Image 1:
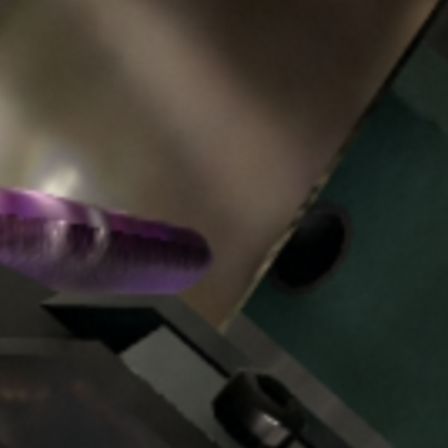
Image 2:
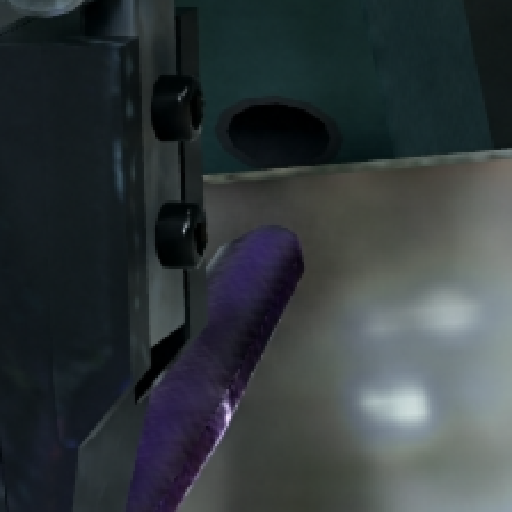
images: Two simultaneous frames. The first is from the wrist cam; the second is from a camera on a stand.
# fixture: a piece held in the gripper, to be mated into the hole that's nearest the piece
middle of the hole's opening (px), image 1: (309,248)
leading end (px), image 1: (199,266)
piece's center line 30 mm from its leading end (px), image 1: (46,249)
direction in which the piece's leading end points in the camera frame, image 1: [0.46, 0.05, 0.89]
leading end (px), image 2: (277,234)
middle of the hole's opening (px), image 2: (278,134)
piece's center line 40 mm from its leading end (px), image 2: (153,448)
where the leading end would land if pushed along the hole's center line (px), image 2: (313,140)
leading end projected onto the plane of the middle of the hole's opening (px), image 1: (287,267)

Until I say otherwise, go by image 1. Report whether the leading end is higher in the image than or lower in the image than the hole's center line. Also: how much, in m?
lower, 0.0022 m

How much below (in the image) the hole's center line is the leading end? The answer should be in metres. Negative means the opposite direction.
0.0022

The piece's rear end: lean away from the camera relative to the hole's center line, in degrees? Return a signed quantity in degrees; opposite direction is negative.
-5

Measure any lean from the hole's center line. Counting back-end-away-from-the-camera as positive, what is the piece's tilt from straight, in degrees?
-5 degrees

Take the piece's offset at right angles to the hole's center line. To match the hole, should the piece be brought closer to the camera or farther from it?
Closer

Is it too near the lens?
No

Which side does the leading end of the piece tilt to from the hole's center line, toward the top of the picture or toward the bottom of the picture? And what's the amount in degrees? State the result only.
down, 3 degrees

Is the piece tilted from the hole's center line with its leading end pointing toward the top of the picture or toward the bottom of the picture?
down

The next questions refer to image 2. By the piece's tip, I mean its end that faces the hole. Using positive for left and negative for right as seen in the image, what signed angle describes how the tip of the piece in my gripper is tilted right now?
-5°

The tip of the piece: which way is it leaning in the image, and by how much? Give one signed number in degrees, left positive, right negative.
-5°
